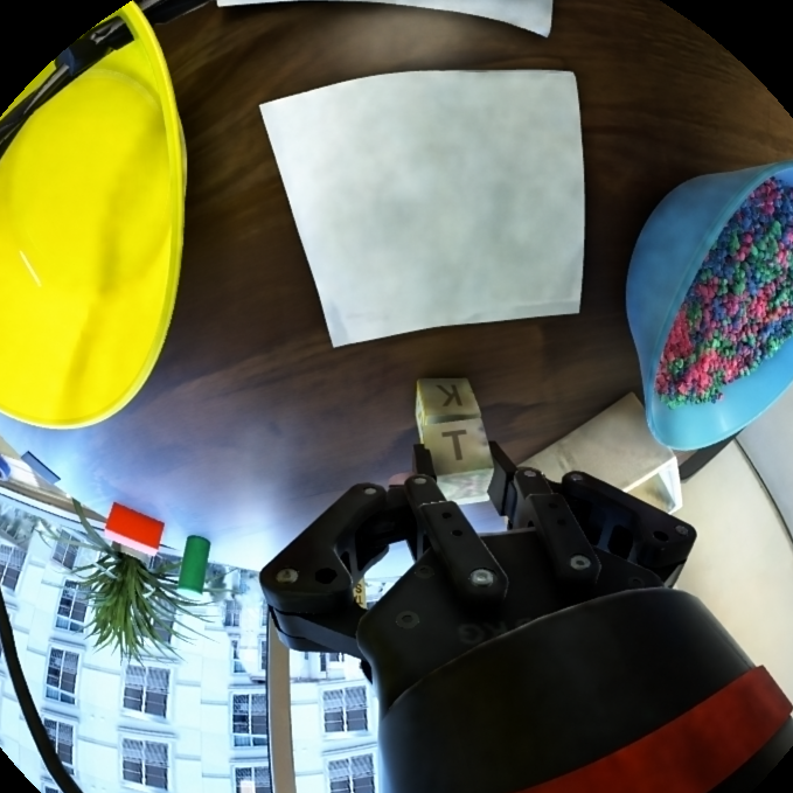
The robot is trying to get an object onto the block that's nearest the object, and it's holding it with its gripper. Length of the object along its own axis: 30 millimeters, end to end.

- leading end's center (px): (452, 440)
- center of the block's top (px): (451, 433)
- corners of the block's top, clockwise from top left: (426, 415), (482, 412), (472, 449), (422, 452)
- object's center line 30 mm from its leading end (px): (461, 489)
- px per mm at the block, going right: 1.9
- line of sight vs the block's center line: 50°
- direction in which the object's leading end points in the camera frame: [-0.04, -0.75, 0.66]
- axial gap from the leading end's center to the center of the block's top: 6 mm
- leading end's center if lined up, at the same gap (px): (453, 441)
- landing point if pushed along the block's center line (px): (450, 431)
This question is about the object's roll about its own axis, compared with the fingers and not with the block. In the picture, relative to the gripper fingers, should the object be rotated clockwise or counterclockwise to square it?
It should be rotated clockwise.
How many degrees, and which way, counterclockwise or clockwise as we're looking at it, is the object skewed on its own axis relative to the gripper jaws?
8 degrees counterclockwise
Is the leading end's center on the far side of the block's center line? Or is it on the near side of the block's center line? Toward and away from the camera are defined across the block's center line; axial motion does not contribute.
near side
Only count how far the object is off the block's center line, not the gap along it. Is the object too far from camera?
No
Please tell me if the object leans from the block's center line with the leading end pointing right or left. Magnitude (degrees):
right, 3°
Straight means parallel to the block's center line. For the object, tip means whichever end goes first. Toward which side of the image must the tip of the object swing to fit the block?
Left
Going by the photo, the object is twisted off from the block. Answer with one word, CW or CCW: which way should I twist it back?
CW
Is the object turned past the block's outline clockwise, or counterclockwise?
counterclockwise
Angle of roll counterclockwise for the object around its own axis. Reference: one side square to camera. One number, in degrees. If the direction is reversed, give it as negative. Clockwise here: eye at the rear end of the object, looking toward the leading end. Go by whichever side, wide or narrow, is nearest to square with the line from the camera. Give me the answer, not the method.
-6
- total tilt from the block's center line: 3°
